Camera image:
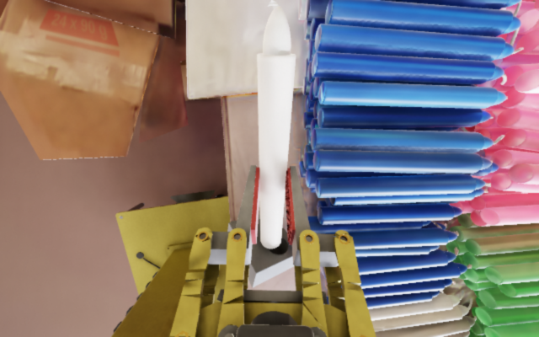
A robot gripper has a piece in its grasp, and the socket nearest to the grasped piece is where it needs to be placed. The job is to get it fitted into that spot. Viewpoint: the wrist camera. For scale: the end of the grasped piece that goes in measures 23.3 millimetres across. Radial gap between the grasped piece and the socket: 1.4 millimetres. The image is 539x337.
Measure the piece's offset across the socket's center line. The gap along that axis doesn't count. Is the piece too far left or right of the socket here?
left
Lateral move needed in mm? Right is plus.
8.2 mm
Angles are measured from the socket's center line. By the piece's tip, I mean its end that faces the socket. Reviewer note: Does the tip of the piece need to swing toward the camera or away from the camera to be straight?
The tip needs to swing 8° toward the camera.
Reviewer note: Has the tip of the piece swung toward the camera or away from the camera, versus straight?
The tip has swung 8° away from the camera.
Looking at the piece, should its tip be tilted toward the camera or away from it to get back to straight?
toward
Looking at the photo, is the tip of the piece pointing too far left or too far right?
It's pointing too far right.
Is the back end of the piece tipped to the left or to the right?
left
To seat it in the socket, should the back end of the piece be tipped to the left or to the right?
right
